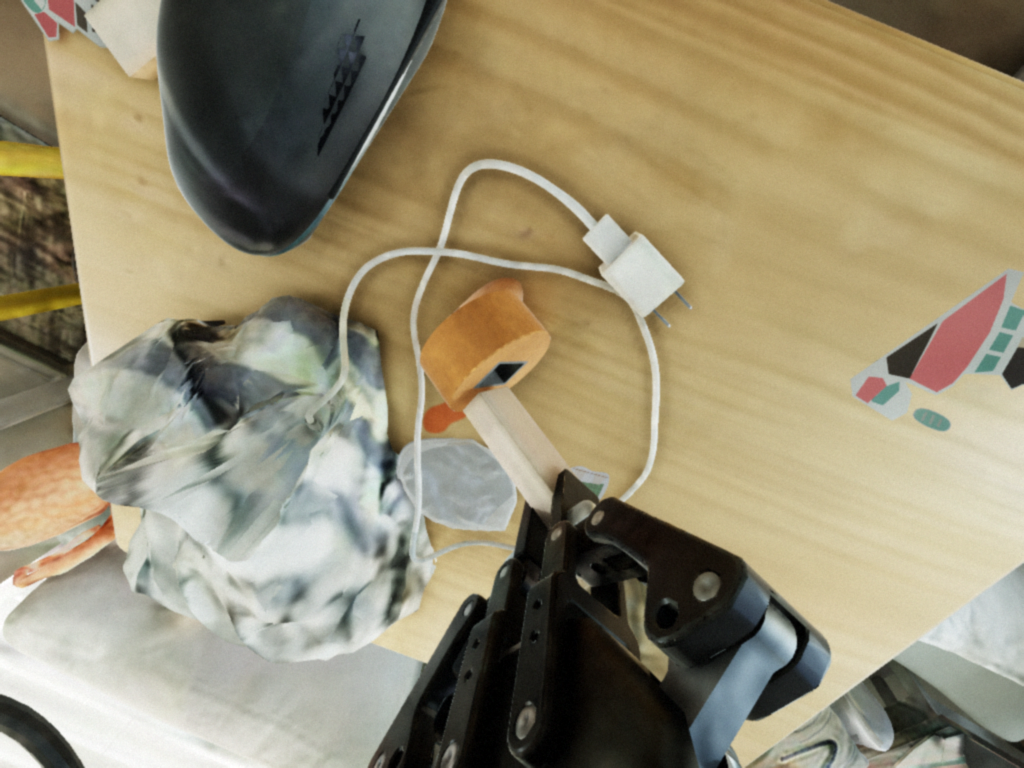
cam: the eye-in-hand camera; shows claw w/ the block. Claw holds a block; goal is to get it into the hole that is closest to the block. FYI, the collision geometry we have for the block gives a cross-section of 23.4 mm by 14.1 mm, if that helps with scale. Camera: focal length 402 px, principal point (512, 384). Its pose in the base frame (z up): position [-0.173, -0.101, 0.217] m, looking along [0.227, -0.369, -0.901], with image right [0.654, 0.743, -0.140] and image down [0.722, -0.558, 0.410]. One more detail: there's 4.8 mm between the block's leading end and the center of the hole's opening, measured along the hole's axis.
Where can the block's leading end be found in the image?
(485, 397)
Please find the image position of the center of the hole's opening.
(502, 374)
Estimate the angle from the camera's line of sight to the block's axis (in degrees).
73
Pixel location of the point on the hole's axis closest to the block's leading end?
(507, 381)
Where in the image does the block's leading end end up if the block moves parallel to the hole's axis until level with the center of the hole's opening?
(479, 390)
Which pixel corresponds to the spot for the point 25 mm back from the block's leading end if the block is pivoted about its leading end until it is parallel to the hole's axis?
(516, 439)
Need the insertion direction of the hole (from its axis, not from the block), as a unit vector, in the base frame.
[-0.87, -0.10, -0.47]
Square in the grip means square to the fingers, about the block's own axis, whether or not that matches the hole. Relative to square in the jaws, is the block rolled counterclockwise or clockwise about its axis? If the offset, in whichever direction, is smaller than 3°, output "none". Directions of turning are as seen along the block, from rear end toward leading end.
Counterclockwise
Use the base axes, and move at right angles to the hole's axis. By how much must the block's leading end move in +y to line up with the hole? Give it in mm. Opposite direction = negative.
12
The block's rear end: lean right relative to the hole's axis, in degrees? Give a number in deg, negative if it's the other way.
0
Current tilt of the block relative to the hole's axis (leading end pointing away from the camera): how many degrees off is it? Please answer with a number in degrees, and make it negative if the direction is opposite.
0
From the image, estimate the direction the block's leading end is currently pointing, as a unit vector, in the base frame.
[-0.87, -0.11, -0.48]
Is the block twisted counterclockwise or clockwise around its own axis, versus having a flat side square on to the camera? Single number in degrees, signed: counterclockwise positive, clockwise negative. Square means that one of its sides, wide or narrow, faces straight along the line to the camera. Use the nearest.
35
